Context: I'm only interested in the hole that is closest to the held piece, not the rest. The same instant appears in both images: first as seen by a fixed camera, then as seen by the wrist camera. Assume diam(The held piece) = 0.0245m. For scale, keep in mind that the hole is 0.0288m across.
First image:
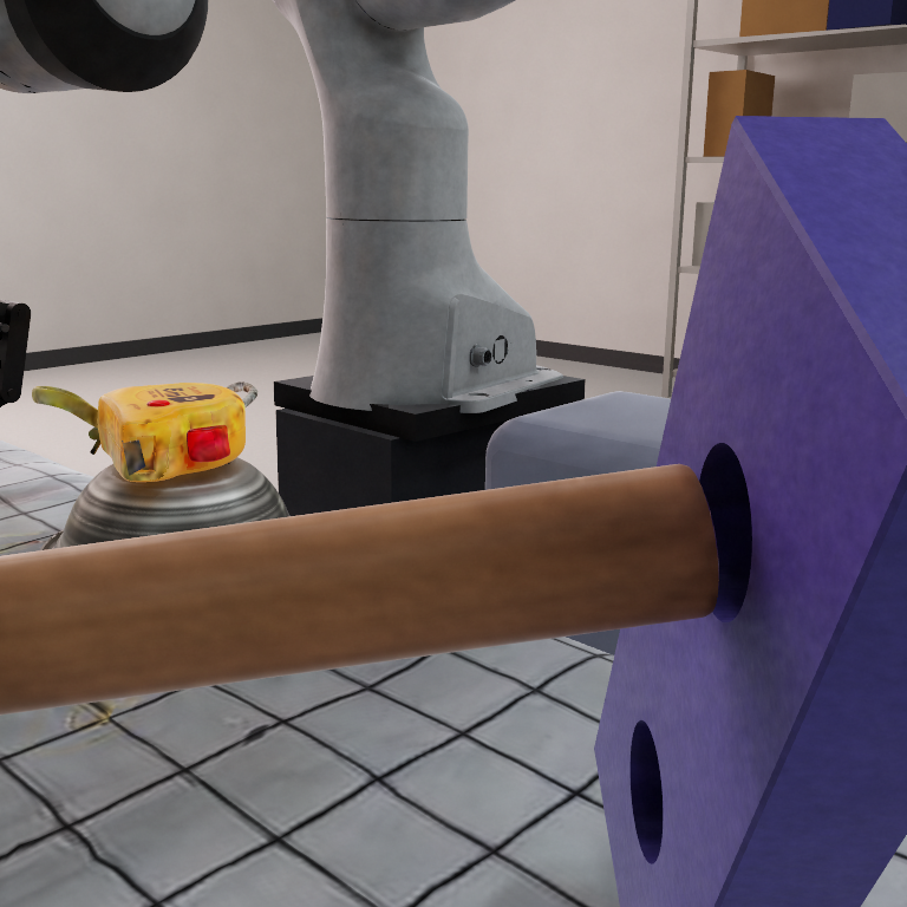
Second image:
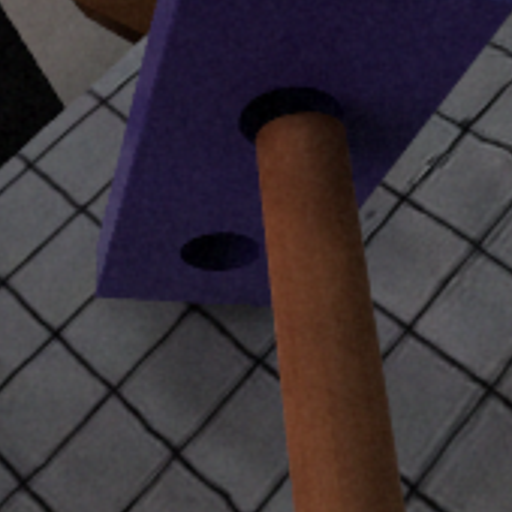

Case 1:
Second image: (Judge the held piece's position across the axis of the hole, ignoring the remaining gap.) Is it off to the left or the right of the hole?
right
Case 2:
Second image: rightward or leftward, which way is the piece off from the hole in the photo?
rightward
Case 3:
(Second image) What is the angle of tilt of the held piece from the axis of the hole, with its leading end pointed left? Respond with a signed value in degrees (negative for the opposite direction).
1
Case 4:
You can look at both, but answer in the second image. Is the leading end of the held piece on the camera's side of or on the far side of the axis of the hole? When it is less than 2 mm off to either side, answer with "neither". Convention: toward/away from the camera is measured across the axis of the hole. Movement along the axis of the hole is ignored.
neither
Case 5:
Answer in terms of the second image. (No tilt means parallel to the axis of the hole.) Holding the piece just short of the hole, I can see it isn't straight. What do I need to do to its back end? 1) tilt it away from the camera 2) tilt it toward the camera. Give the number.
2
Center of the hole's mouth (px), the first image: (721, 532)
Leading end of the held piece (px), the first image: (698, 538)
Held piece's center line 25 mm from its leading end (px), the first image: (542, 560)
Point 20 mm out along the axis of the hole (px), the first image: (598, 532)
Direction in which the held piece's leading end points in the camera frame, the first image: [0.99, -0.13, 0.02]
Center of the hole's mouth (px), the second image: (291, 120)
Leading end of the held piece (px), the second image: (300, 133)
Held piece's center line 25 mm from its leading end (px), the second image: (311, 218)
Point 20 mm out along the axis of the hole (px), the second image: (298, 182)
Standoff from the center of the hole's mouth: 4.3 mm
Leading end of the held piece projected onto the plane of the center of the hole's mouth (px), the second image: (298, 120)
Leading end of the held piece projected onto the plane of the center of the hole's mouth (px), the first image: (724, 538)
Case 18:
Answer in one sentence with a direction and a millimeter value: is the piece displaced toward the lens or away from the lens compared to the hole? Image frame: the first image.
It is displaced 1.7 mm toward the lens.
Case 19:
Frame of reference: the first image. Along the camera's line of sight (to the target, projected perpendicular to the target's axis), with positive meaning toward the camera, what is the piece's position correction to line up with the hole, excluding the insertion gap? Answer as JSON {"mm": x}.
{"mm": -1.7}
